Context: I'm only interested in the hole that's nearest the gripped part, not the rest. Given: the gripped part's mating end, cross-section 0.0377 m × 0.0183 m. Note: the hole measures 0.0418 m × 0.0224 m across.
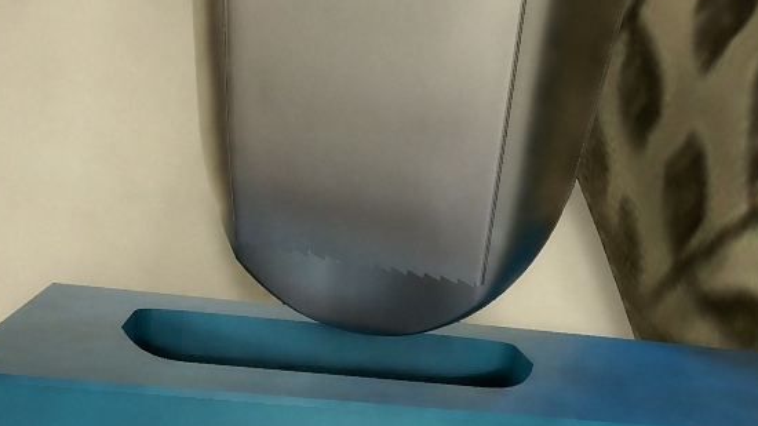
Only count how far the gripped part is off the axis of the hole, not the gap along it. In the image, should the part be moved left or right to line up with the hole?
Left

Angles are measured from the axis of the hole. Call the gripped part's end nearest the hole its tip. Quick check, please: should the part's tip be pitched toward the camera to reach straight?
Yes

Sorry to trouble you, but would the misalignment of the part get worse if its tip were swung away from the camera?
Yes

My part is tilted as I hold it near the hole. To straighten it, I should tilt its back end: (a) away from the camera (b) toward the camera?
a
